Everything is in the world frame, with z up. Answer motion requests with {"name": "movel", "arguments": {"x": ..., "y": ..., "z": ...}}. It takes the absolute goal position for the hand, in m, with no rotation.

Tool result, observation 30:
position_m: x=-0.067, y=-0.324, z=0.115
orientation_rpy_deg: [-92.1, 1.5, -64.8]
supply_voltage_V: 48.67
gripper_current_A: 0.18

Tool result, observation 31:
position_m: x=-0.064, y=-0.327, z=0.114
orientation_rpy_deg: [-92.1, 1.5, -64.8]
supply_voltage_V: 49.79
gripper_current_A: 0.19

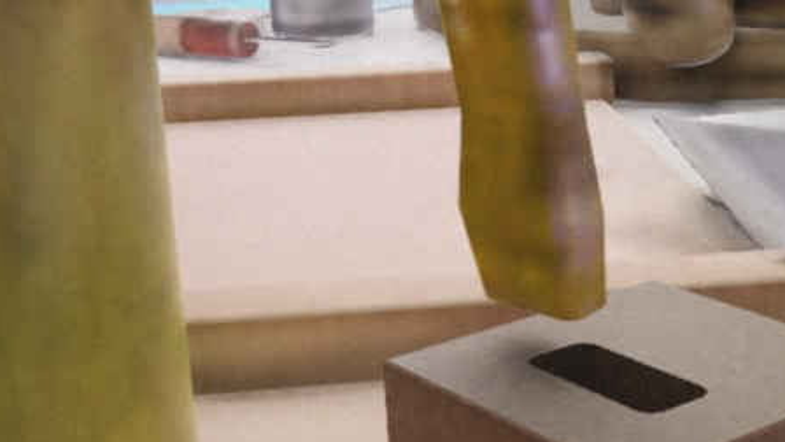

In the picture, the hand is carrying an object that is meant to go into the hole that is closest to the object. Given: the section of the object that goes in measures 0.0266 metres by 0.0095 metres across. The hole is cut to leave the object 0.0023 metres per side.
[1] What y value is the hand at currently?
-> -0.327
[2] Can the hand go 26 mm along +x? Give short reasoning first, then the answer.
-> Now at x=-0.064, y=-0.327, z=0.114
Move by x=0.026, y=0.000, z=0.000
x: -0.064 + 0.026 = -0.038
y: -0.327 + 0.000 = -0.327
z: 0.114 + 0.000 = 0.114
Answer: {"name": "movel", "arguments": {"x": -0.038, "y": -0.327, "z": 0.114}}
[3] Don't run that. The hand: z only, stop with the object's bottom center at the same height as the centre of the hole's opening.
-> {"name": "movel", "arguments": {"x": -0.064, "y": -0.327, "z": 0.106}}
